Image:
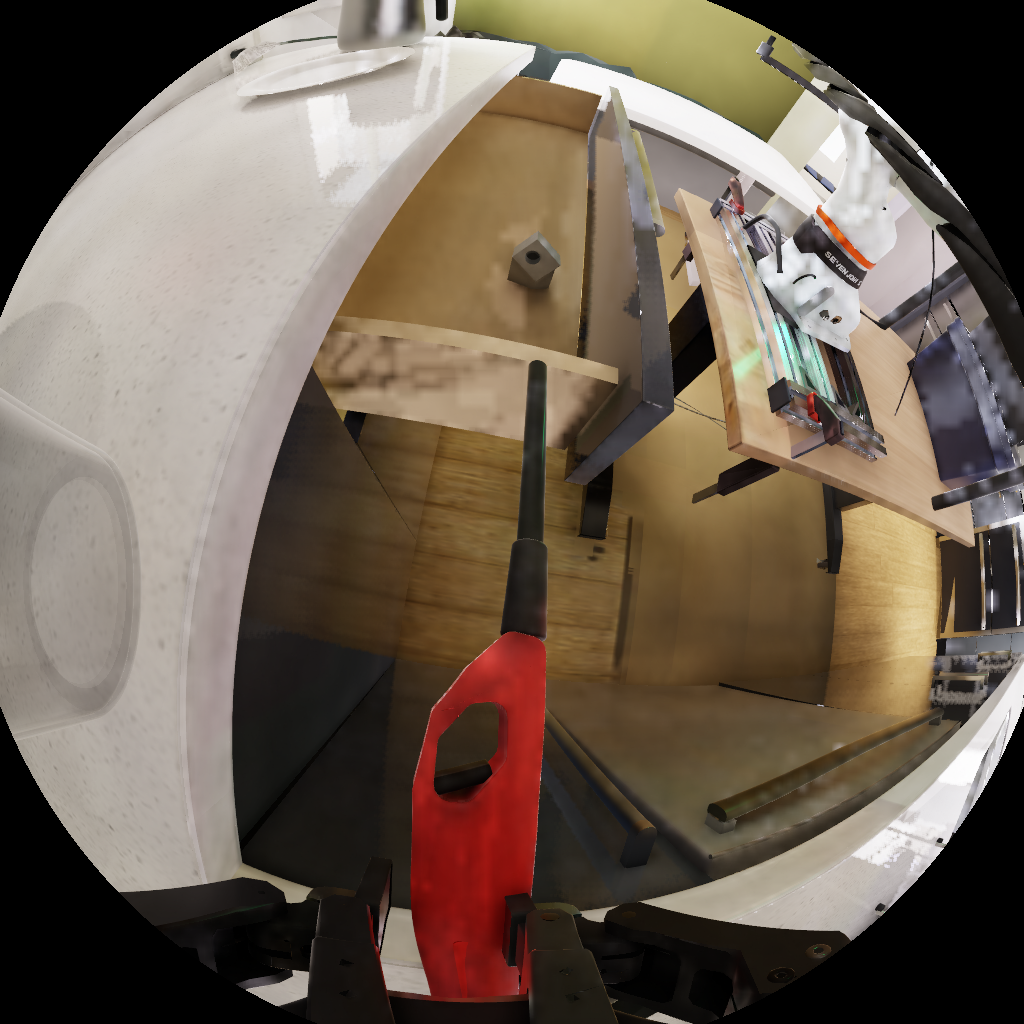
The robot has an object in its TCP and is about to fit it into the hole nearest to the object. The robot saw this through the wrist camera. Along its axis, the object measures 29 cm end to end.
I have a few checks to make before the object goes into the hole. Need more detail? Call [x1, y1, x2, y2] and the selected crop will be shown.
[440, 220, 660, 440]
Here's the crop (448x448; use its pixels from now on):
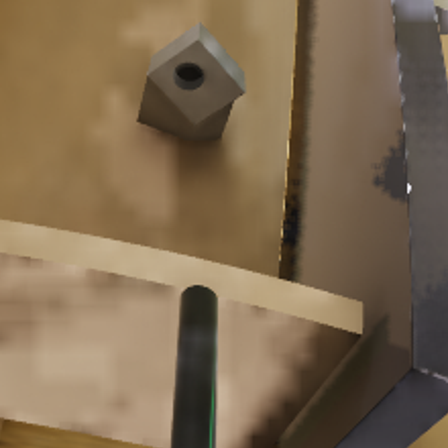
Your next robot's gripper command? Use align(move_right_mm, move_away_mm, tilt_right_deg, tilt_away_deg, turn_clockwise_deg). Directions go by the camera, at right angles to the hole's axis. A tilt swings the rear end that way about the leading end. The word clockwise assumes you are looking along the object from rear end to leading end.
align(-10.0, 1.4, 0, -1, 0)
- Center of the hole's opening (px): (188, 76)
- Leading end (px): (199, 299)
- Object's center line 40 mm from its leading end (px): (193, 406)
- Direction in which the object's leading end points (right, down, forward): [0.08, -0.86, 0.51]
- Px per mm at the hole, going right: 2.3
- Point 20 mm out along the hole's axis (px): (186, 92)
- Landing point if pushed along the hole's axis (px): (211, 76)
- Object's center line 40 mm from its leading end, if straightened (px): (192, 405)
